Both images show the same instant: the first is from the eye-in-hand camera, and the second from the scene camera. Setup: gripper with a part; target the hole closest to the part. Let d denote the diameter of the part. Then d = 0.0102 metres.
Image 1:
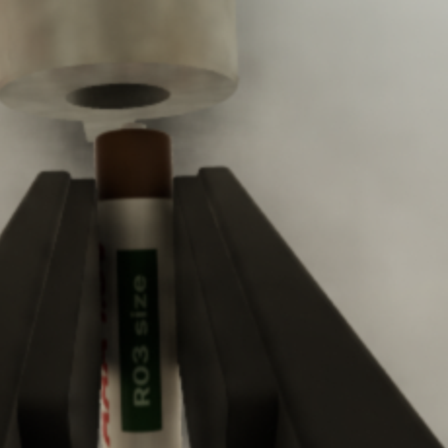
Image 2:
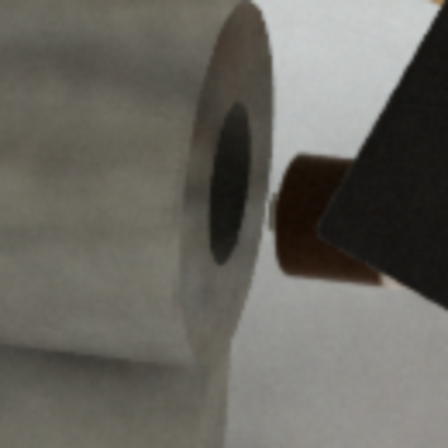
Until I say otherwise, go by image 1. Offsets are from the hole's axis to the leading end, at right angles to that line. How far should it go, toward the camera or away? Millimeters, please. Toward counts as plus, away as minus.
+2.8 mm
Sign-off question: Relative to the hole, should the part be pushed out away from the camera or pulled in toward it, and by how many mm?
In toward the camera, 2.8 mm
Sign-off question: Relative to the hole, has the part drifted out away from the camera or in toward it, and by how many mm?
Out away from the camera, 2.8 mm
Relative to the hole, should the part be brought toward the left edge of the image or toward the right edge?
It should be brought toward the left edge.
